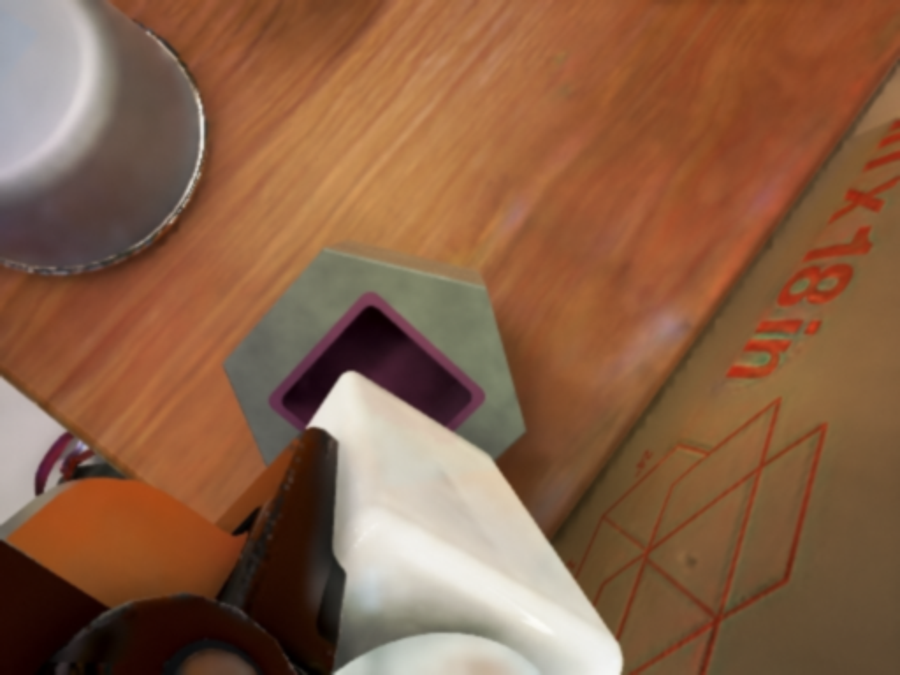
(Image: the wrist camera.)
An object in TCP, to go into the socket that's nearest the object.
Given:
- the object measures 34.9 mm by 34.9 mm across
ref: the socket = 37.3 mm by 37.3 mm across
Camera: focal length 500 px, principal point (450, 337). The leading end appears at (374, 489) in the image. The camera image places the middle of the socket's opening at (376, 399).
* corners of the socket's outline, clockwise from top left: (370, 301), (476, 396), (382, 487), (277, 401)
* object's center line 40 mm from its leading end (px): (395, 613)
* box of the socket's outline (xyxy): [277, 301, 476, 487]
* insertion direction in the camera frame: [-0.01, -0.26, 0.97]
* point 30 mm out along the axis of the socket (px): (357, 453)
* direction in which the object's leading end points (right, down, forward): [-0.21, -0.06, 0.98]
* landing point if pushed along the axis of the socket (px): (394, 410)
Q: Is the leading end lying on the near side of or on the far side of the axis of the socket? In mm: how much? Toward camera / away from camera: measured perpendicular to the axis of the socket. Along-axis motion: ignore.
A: far side, 1.6 mm
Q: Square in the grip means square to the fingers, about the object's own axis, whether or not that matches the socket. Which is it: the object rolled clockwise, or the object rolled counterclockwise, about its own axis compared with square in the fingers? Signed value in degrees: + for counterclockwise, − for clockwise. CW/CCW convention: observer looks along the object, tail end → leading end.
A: 10
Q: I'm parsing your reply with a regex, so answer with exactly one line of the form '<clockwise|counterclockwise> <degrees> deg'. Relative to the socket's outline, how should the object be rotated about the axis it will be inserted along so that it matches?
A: clockwise 8 deg
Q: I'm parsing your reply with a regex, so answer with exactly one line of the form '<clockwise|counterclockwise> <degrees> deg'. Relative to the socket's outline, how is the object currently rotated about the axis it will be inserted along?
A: counterclockwise 8 deg
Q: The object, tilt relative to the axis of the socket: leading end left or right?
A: left
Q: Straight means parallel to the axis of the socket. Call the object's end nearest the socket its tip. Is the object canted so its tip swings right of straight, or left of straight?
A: Left
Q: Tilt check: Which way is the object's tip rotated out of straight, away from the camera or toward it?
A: The tip is rotated 14° away from the camera.
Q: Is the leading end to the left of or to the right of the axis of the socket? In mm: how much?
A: right, 5.3 mm
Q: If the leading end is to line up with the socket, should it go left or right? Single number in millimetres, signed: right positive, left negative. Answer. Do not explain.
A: -5.3
